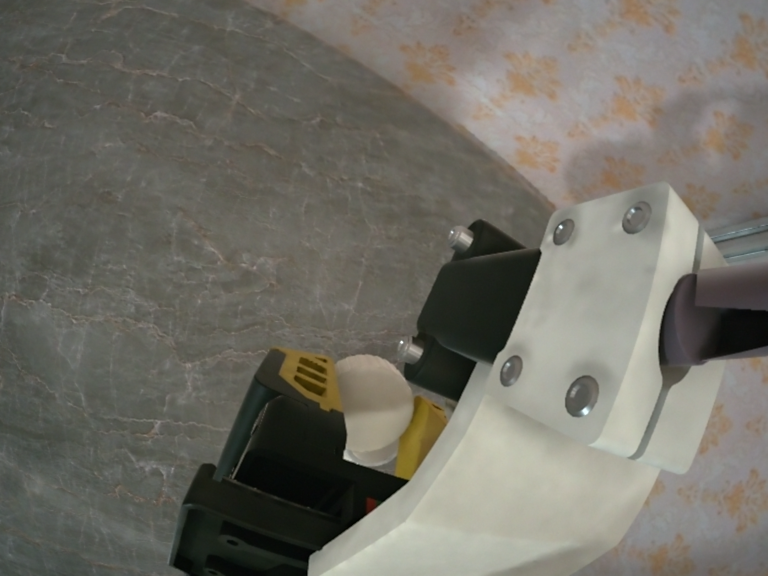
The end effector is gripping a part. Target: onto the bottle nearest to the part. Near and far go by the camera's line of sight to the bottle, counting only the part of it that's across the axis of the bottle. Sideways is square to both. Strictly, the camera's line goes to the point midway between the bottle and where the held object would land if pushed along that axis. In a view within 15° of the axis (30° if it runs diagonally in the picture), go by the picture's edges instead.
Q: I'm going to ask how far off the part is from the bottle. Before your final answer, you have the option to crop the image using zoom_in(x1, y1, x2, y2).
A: zoom_in(230, 260, 470, 500)
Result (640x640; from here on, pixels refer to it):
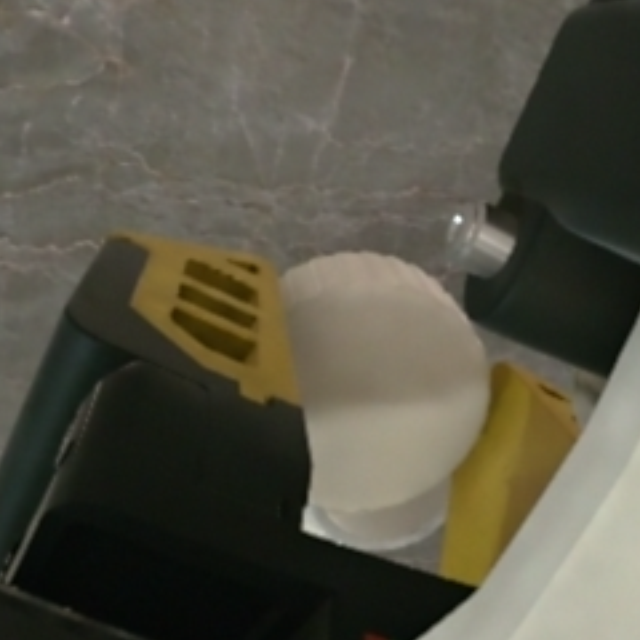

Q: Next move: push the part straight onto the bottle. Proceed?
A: No. Swing the part's rear end 19.7° toward the top of the picture and 5.5° further from the camera, pivoting on its leading end. Move the part 12.9 mm toward the bottom of the picture and 19.6 mm further from the camera. Then push it straight on.
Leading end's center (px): (351, 366)
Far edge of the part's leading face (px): (450, 416)
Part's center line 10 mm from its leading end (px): (361, 391)
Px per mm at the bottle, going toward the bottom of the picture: 5.3
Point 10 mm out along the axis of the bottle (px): (416, 475)
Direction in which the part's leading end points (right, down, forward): [-0.21, -0.12, 0.97]
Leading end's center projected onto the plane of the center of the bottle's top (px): (333, 359)
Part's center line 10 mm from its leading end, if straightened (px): (375, 375)
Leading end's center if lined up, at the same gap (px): (412, 473)
